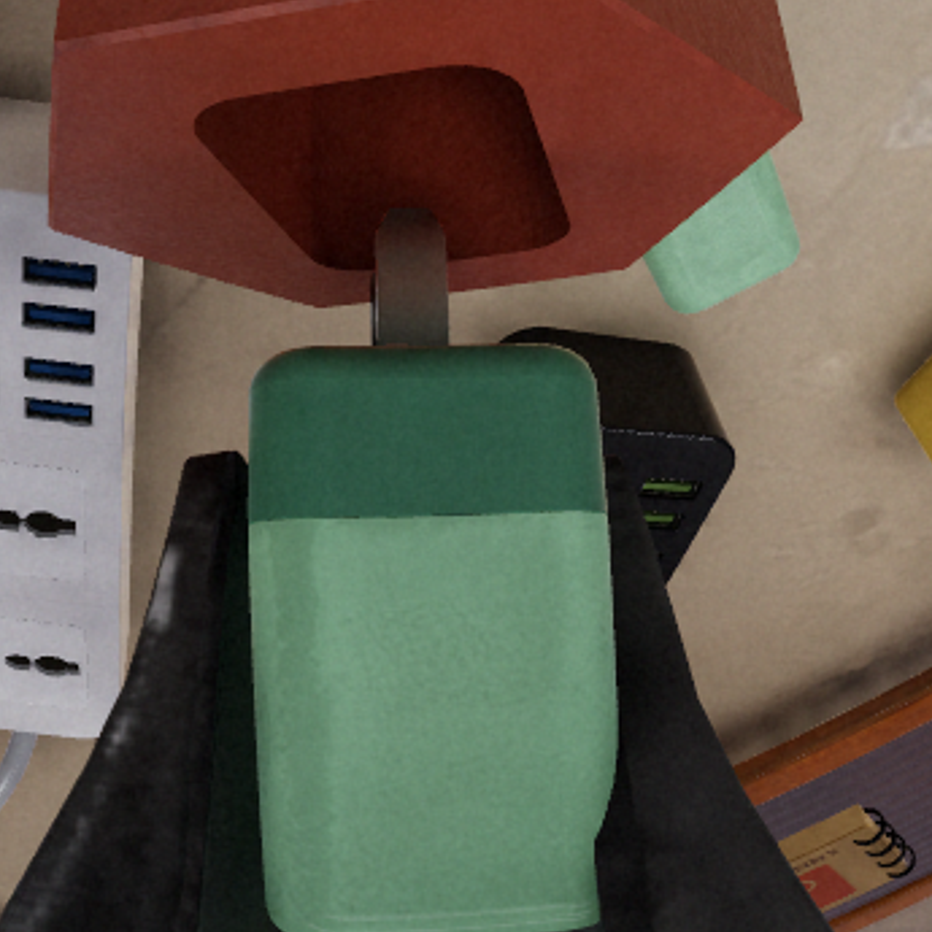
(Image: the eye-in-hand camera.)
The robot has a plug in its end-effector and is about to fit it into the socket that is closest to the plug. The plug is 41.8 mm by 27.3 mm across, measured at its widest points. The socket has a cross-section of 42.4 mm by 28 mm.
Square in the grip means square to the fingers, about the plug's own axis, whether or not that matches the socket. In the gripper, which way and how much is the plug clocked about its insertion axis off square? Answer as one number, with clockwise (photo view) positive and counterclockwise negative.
7°
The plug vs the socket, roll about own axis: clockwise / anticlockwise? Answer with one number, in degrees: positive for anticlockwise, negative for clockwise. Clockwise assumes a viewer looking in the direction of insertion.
-18
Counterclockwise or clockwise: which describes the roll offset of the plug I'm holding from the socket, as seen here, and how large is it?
Clockwise, 18°.
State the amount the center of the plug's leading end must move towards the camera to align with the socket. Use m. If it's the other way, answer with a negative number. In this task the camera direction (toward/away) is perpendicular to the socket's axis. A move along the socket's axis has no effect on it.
0.0046
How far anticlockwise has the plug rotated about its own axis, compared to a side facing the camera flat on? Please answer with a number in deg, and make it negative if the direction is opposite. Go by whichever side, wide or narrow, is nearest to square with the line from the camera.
-4
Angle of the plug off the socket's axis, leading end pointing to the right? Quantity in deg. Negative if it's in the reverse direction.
1
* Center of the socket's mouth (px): [401, 187]
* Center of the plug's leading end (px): [404, 234]
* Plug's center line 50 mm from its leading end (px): [424, 770]
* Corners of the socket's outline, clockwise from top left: [170, 107], [511, 54], [577, 243], [327, 276]
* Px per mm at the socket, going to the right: 10.7
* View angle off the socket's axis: 66 degrees
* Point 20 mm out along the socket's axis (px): [411, 395]
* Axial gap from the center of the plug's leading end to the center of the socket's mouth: 0.0029 m
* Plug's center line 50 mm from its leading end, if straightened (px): [434, 770]
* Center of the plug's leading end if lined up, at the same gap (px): [402, 215]
